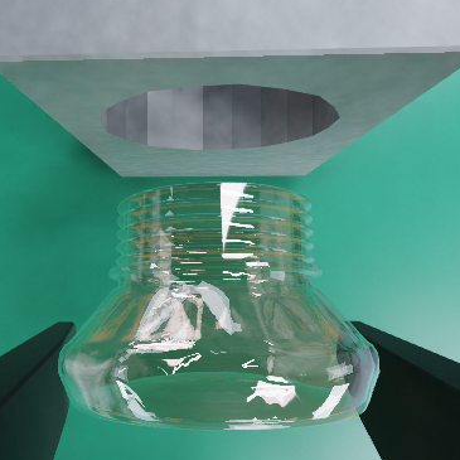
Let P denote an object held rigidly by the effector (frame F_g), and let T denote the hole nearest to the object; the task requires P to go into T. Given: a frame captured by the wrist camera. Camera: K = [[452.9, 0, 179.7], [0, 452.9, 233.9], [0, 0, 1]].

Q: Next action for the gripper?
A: Swing the object's back end 10 degrees to the far side, pivoting on its leading end. Shift the object 1 mm right and 4 mm to the far side. Then guide it straight in.
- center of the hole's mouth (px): x=216, y=125
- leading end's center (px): x=213, y=208
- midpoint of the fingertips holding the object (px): x=200, y=342
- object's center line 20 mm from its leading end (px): x=214, y=295
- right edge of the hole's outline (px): x=335, y=123
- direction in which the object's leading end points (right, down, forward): [0.00, -0.98, 0.20]
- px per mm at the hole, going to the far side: 1.1
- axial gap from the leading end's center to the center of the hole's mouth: 20 mm
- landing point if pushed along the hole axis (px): x=212, y=121
